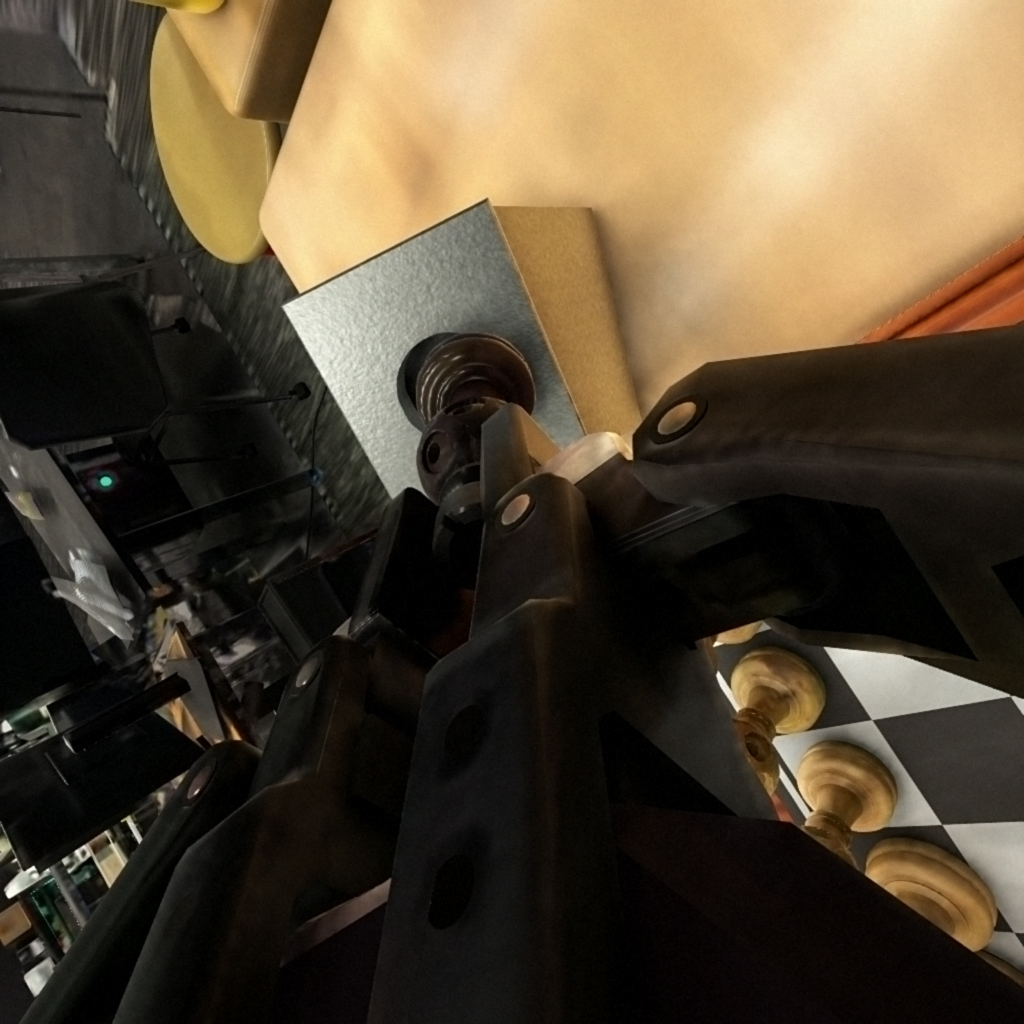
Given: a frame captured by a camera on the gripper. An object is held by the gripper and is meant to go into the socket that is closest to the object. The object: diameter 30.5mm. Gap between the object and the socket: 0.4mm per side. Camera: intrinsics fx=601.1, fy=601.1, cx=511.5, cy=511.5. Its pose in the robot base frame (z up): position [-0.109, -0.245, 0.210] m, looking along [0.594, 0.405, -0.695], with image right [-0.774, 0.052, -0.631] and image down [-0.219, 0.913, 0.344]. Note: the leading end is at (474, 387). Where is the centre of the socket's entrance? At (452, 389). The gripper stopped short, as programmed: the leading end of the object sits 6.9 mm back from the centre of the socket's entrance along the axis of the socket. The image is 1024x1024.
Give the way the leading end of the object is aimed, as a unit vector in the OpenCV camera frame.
[-0.08, -0.51, 0.86]

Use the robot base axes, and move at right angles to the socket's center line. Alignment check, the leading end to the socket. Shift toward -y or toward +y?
+y

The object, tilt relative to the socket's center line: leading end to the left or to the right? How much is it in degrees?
left, 5°

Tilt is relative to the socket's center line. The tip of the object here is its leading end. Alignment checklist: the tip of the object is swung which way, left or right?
left

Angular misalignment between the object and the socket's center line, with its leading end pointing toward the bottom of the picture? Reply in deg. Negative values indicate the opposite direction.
-7

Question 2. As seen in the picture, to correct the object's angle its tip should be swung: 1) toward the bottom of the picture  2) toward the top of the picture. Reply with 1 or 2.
1

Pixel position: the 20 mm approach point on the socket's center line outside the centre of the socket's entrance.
(445, 407)

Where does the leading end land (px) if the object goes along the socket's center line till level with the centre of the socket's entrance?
(476, 382)

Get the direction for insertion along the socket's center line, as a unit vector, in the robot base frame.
[0.63, 0.00, -0.78]

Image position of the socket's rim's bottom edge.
(454, 444)

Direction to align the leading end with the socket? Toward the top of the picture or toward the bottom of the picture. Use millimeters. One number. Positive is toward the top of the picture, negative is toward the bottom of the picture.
-2.2

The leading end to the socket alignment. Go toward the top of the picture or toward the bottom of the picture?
down

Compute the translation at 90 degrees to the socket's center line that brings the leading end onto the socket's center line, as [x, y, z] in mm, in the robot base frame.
[5.2, 1.8, 4.2]

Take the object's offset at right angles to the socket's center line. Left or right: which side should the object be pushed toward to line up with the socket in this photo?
left

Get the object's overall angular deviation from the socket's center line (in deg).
8°
